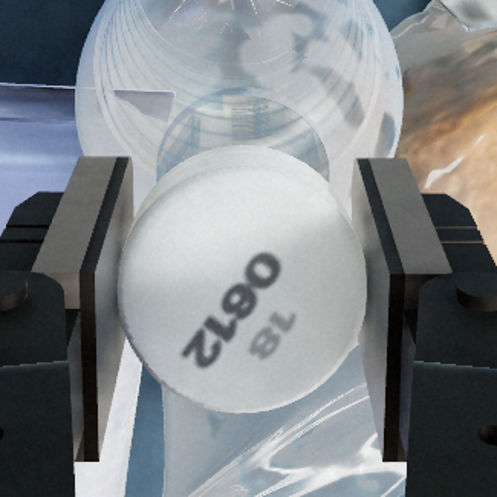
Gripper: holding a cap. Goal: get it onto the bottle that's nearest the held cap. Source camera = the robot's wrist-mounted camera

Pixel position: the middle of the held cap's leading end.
(242, 256)

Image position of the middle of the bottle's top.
(244, 214)

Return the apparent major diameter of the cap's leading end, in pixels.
228

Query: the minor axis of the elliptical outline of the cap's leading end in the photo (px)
223

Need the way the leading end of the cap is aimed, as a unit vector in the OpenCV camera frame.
[-0.03, -0.05, 1.00]

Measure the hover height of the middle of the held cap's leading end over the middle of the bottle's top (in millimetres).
5.7

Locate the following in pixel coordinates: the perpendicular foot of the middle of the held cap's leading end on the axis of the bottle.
(244, 232)

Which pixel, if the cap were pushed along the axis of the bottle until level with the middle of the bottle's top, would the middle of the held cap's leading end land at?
(241, 236)

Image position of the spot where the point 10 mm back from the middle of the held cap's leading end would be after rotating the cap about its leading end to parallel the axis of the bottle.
(243, 293)

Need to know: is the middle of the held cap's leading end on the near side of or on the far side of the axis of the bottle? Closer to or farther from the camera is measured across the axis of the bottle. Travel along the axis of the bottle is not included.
far side

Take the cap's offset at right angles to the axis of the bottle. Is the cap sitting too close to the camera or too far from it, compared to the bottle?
Too far

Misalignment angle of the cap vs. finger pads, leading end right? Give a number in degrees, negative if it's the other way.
0

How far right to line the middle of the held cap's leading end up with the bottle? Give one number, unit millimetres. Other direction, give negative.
0.5

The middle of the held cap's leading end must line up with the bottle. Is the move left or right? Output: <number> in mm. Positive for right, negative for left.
0.5

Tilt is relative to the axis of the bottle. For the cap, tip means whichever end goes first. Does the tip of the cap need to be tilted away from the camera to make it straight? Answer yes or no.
no

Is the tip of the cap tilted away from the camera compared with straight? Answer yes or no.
yes
